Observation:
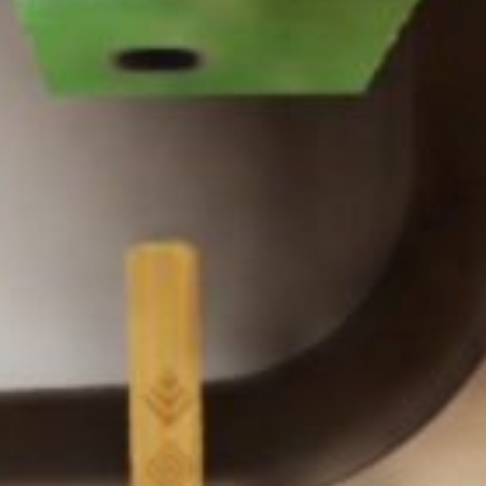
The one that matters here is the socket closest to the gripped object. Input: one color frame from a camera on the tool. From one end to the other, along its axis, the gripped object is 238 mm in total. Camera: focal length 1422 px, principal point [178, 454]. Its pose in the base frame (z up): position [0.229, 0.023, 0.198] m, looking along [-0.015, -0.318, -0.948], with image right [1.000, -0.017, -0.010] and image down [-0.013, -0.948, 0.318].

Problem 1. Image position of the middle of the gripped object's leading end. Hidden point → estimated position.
[162, 243]
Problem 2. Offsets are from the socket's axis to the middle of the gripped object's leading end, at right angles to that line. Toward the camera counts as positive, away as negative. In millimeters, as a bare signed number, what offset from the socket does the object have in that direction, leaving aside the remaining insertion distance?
-3.4
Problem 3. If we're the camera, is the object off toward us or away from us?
away from us
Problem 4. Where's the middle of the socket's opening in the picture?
[157, 60]
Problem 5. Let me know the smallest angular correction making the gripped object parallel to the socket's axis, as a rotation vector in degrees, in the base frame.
[1, 0, 0]
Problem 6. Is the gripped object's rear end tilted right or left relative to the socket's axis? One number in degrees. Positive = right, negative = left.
0
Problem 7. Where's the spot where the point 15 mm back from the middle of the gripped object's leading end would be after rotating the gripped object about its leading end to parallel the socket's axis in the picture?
[164, 395]
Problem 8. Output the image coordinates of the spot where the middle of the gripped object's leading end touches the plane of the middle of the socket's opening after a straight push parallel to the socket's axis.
[159, 69]
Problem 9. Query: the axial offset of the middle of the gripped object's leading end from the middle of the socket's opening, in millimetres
17.2 mm
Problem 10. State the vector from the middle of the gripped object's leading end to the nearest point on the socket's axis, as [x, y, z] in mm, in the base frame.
[-0.1, 1.0, 3.2]
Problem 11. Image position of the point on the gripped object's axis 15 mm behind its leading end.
[165, 395]
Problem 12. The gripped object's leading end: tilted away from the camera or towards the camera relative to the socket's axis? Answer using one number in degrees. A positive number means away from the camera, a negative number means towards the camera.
1
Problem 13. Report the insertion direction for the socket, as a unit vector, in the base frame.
[0.00, 0.95, -0.30]
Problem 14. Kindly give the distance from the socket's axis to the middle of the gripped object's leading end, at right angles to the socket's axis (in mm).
3.4 mm
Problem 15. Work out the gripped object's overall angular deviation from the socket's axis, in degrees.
1°
